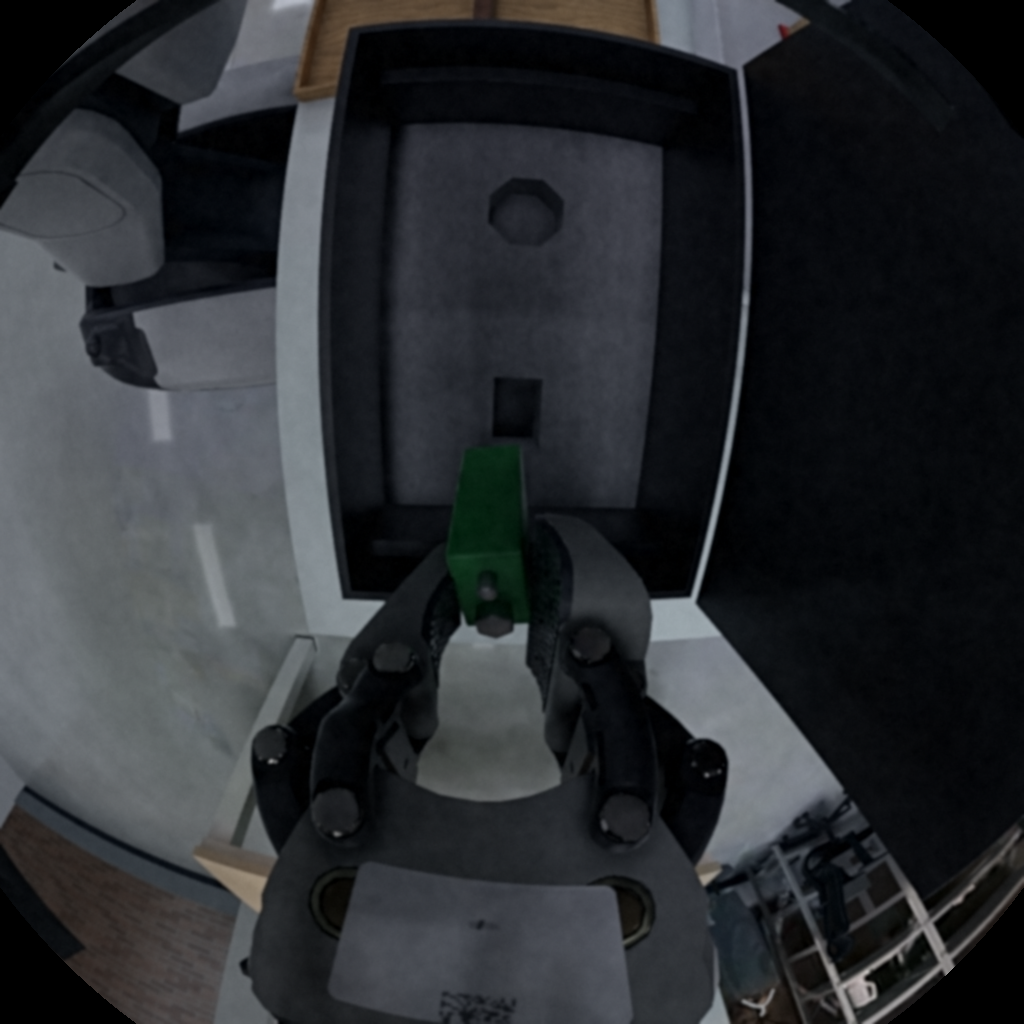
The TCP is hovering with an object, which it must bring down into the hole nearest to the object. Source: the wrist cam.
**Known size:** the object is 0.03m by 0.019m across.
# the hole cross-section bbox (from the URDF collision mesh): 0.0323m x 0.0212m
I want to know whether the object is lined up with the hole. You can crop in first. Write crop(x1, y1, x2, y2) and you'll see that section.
crop(290, 310, 660, 680)
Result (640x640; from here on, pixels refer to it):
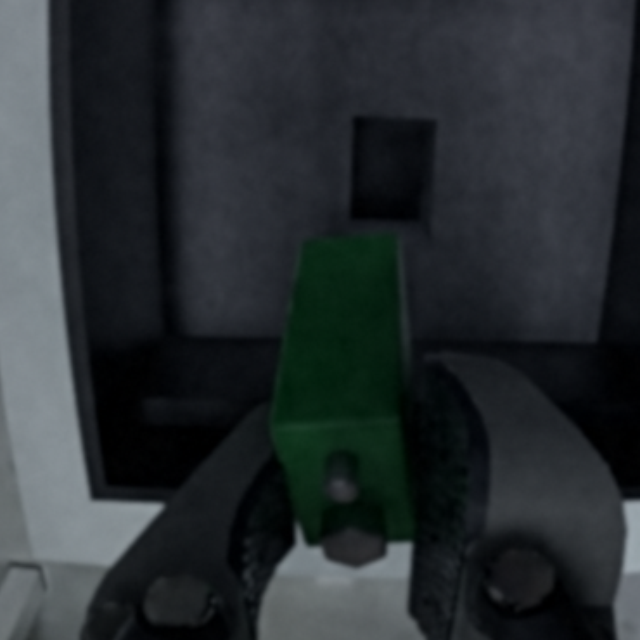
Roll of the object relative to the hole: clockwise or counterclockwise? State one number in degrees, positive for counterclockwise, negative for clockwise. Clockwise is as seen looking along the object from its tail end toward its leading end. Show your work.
Across its leading end, its midline runs from [311, 301] to [405, 293]
Matched to the hole, that would run from [310, 295] to [405, 299]
So it's rolled about 9° counterclockwise
Answer: +9
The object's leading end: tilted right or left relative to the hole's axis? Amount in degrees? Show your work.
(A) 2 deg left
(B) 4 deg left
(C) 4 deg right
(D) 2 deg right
Leading end at [358, 297]
50 mm back along its center line: [348, 492]
If it were straight, that would be at [371, 413]
The difference has a component of 23.5 px left
At about 6.93 px/mm, that's 23.5 / 6.93 = 3.4 mm
Its tail end leans asin(3.4 / 50) = 4° that way, so its leading end points right
Answer: C
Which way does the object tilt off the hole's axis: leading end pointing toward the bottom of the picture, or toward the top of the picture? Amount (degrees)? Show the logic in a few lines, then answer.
Leading end at [358, 297]
50 mm back along its center line: [348, 492]
If it were straight, that would be at [371, 413]
The difference has a component of 86.4 px toward the bottom of the picture
At about 5.95 px/mm, that's 86.4 / 5.95 = 14.5 mm
Its tail end leans asin(14.5 / 50) = 17° that way, so its leading end points toward the top of the picture
Answer: Up, 17 deg
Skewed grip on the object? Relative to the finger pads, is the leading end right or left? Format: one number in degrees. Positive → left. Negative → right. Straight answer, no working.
0
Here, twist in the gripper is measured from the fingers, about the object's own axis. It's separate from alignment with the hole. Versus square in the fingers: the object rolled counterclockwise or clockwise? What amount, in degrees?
Counterclockwise, 7 deg
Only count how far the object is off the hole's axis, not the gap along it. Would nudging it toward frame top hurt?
No
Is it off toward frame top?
No
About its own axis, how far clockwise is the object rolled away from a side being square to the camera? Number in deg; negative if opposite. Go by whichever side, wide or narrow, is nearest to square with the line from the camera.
-9
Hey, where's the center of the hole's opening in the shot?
[392, 180]
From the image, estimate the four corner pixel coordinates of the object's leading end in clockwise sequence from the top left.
[299, 237], [399, 229], [411, 351], [322, 358]
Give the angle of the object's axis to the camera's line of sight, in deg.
36 deg
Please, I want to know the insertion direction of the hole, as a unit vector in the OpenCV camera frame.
[-0.07, -0.38, 0.92]
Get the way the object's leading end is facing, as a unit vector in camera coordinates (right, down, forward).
[0.00, -0.64, 0.77]
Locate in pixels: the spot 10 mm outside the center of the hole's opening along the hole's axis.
[395, 187]
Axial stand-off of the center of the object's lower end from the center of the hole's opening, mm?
Can't tell exactly when looking along the axis: probably 39 to 59 mm. A side view would help.
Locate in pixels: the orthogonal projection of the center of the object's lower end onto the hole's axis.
[410, 219]
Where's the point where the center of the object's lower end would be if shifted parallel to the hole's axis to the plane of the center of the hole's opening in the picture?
[351, 241]
